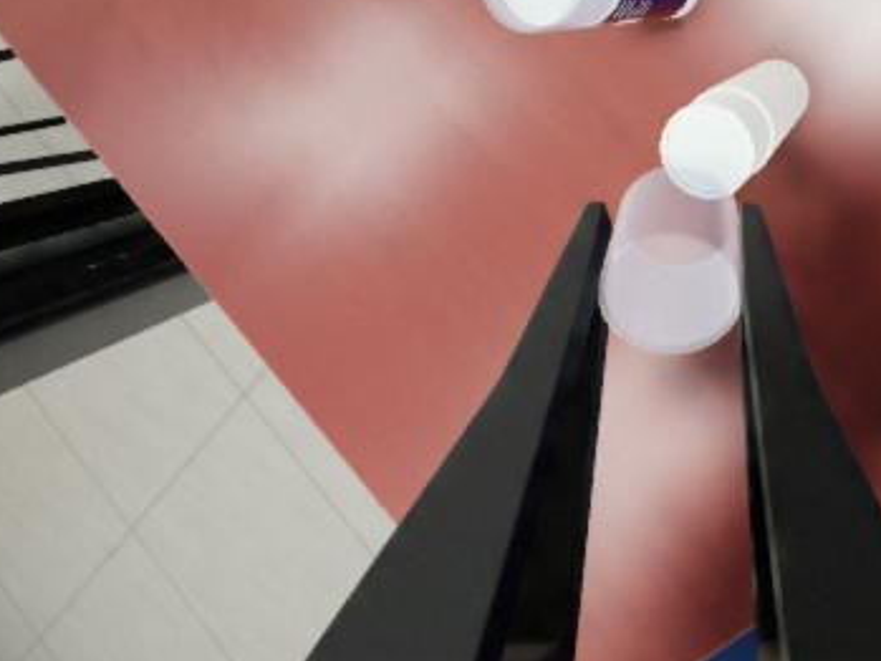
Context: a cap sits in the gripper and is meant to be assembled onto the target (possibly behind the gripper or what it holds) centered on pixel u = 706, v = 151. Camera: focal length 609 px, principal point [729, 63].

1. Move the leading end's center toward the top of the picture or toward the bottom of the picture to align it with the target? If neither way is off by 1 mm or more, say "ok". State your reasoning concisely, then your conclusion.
Leading end at [678, 218], target at [706, 151]
Gap along the axis ≈ 13.8 mm
Pushed straight on, it lands at [698, 197]
Its miss has a component of 46.4 px toward the bottom of the picture
Scale that way ≈ 4.23 px/mm
Offset = 46.4 / 4.23 = 11.0 mm
Answer: up
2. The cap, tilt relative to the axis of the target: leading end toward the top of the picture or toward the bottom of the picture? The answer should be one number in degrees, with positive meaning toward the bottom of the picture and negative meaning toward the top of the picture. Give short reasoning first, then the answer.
Leading end at [678, 218]
20 mm back along its center line: [672, 279]
If it were straight, that would be at [641, 258]
The difference has a component of 20.9 px toward the bottom of the picture
At about 5.36 px/mm, that's 20.9 / 5.36 = 3.9 mm
Its rear end leans asin(3.9 / 20) = 11° that way, so its leading end points toward the top of the picture
Answer: -11
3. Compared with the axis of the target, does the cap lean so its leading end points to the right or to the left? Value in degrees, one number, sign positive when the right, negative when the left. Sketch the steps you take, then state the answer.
Leading end at [678, 218]
20 mm back along its center line: [672, 279]
If it were straight, that would be at [641, 258]
The difference has a component of 28.8 px to the right
At about 5.29 px/mm, that's 28.8 / 5.29 = 5.4 mm
Its rear end leans asin(5.4 / 20) = 16° that way, so its leading end points to the left
Answer: -16
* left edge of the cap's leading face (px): [619, 222]
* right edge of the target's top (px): [754, 155]
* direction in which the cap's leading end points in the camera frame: [-0.02, -0.30, 0.95]
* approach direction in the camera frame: [0.25, -0.11, 0.96]
